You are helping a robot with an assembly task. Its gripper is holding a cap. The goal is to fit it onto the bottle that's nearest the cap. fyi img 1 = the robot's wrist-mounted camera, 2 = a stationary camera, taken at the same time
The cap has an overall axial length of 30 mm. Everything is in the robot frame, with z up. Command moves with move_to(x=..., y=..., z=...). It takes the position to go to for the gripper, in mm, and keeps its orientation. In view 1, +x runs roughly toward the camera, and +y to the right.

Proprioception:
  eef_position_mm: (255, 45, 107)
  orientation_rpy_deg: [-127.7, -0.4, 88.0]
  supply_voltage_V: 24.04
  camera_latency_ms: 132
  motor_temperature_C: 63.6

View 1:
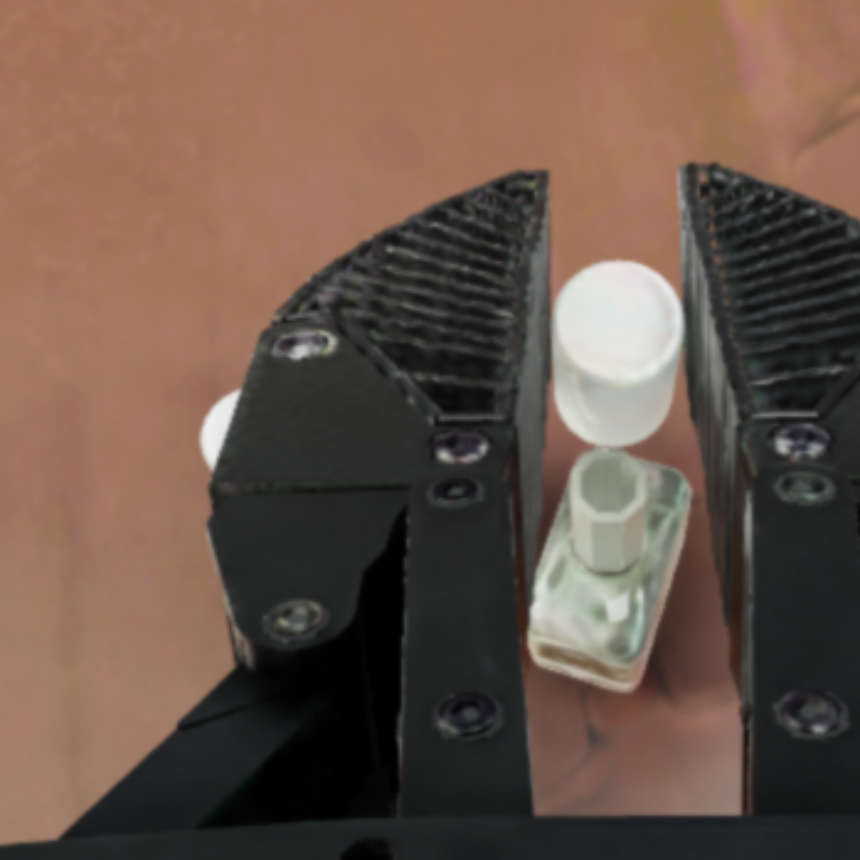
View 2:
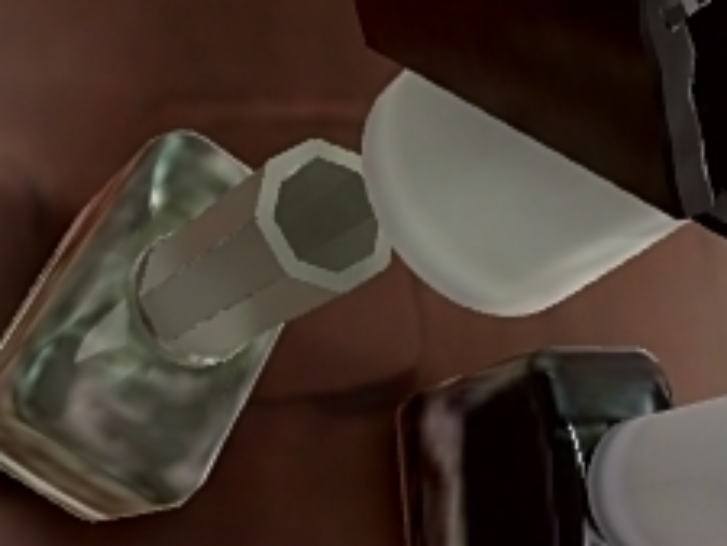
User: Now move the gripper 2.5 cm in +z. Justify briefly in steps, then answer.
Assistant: Now at (255, 45, 107)
Move by (0, 0, 25)
x: 255 + 0 = 255
y: 45 + 0 = 45
z: 107 + 25 = 132
=> move_to(x=255, y=45, z=132)
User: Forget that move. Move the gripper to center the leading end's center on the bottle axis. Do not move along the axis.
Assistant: move_to(x=261, y=44, z=107)
